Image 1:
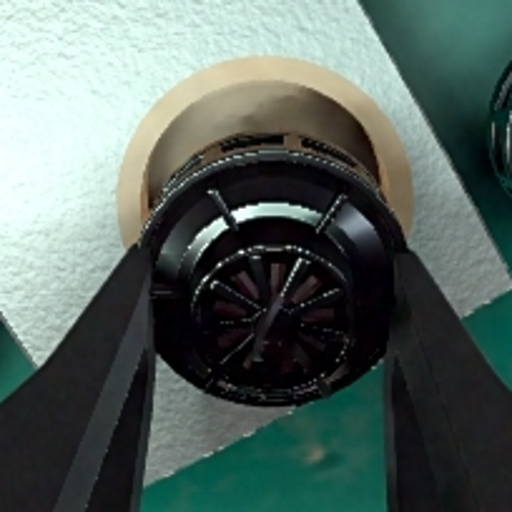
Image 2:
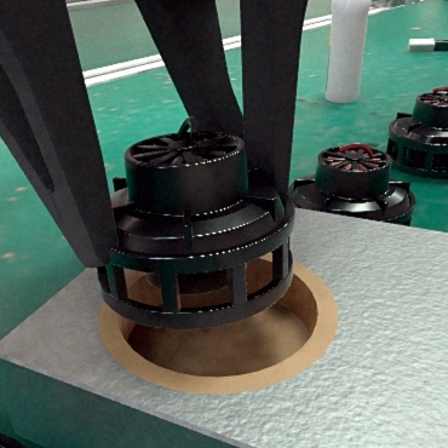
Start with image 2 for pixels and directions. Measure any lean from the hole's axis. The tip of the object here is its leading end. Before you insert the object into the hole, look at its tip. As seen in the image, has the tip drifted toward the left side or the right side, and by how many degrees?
The right side, 2 degrees

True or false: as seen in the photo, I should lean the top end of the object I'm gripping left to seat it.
False

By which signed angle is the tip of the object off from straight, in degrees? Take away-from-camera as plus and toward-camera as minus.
-4°

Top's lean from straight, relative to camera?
4° away from the camera.

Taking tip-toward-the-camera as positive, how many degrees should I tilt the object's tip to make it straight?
-4 degrees

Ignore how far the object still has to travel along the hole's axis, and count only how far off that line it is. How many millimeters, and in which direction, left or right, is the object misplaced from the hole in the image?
3.9 mm, left

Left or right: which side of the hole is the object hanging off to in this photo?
left

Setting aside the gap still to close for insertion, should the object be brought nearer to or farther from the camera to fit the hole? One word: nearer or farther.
nearer

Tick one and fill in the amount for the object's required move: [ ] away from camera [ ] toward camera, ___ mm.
Toward camera, 4.8 mm

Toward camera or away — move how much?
4.8 mm toward the camera.
